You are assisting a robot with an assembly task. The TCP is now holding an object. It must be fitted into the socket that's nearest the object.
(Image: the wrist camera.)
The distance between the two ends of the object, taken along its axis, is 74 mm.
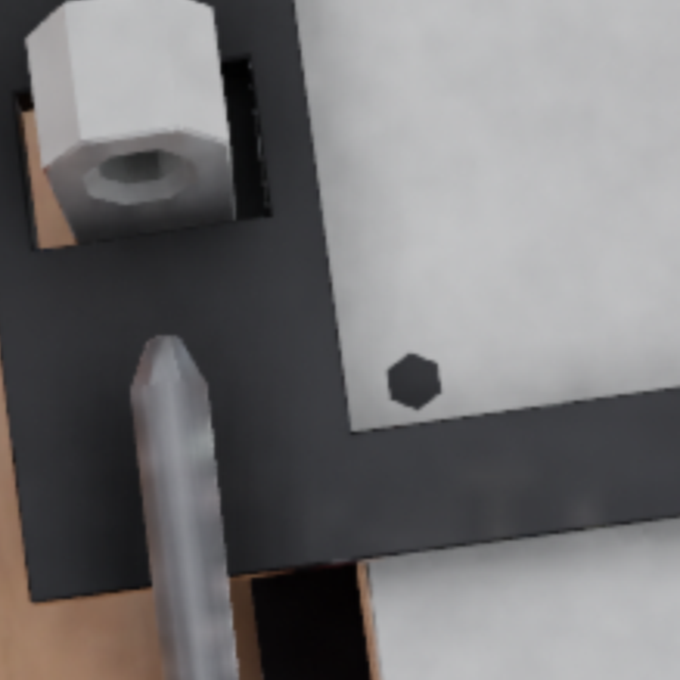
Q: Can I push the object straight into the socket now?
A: Not yet. Tilt the object's tail end 5 deg toward the viewer, pivoting on its leading end. Shift the object 8.2 mm away from the viewer. Then push it straight in.
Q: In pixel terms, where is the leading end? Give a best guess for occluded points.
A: [163, 338]
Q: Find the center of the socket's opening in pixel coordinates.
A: [141, 177]
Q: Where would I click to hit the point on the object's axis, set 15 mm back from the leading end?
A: [184, 524]
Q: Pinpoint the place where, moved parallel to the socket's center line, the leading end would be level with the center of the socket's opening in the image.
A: [137, 134]
